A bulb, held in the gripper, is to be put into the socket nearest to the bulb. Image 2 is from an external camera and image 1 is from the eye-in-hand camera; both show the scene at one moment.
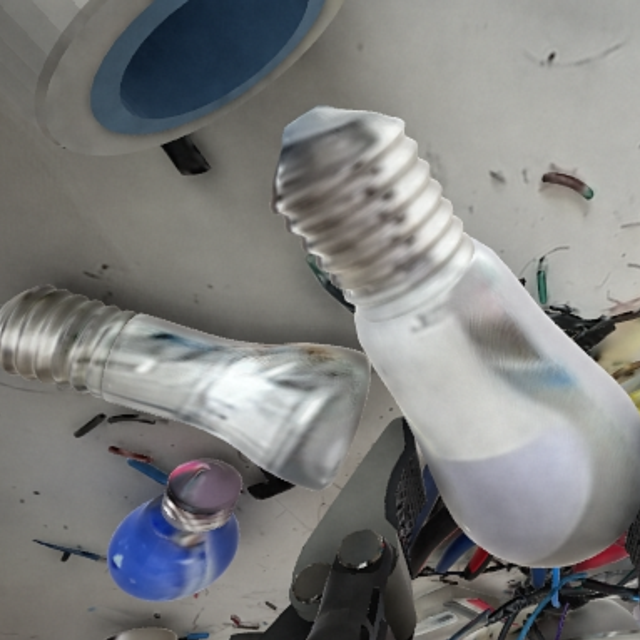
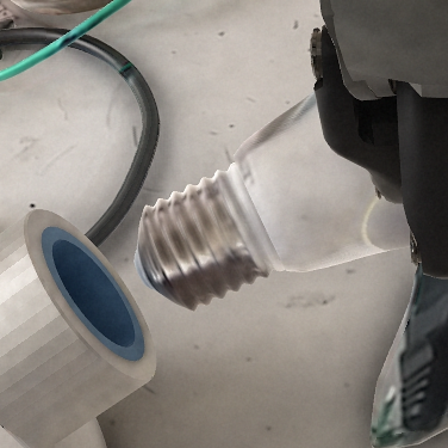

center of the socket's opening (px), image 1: [221, 51]
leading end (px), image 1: [301, 116]
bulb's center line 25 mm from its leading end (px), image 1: [395, 250]
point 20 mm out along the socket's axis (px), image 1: [326, 187]
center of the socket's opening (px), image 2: [94, 292]
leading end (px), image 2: [140, 272]
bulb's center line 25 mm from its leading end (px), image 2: [235, 228]
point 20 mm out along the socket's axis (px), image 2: [162, 244]
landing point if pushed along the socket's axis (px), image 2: [108, 295]
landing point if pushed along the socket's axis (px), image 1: [253, 50]
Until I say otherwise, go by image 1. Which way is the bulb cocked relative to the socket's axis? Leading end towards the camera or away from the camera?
towards
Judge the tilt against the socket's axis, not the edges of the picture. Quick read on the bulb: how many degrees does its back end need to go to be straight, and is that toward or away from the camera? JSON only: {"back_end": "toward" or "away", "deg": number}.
{"back_end": "toward", "deg": 11.8}
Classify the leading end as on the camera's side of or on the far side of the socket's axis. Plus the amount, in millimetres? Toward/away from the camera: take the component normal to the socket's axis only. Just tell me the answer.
6 mm to the far side
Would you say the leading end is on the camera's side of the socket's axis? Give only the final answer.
no
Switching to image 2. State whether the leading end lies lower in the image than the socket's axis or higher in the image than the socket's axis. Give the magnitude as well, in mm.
2 mm lower
